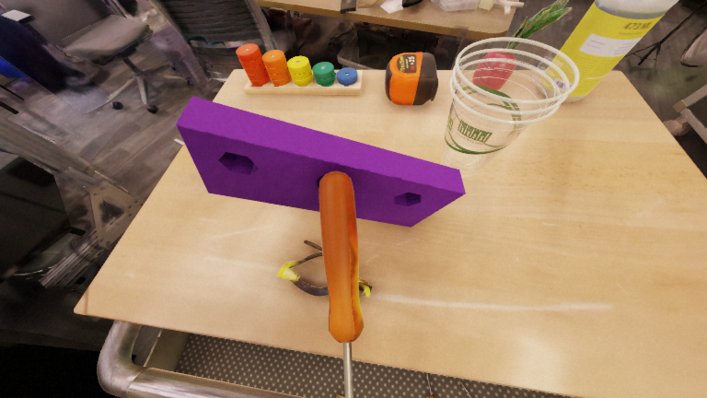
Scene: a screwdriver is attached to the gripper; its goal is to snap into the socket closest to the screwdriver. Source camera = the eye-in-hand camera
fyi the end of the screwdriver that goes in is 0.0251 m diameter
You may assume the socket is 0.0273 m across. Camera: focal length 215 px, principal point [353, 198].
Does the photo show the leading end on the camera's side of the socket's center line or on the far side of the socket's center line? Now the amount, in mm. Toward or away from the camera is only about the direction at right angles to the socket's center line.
18.6 mm to the camera's side
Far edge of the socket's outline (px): [332, 192]
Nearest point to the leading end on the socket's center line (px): [332, 186]
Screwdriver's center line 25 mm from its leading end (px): [337, 206]
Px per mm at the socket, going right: 1.2

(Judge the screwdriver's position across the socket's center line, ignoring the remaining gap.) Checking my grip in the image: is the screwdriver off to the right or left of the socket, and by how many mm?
Right, 1.3 mm

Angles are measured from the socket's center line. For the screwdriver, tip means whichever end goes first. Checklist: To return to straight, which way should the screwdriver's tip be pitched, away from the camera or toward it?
The tip should be pitched 16° away from the camera.

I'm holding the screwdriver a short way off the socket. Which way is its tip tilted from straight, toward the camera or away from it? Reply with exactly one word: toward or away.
toward
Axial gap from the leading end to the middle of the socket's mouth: 1.9 mm
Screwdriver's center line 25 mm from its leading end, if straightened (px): [332, 202]
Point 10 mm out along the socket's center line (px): [331, 194]
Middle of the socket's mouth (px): [332, 184]
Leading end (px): [335, 172]
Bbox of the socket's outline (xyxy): [315, 174, 349, 192]

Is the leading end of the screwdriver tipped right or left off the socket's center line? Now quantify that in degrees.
8° left
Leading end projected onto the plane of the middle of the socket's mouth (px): [335, 170]
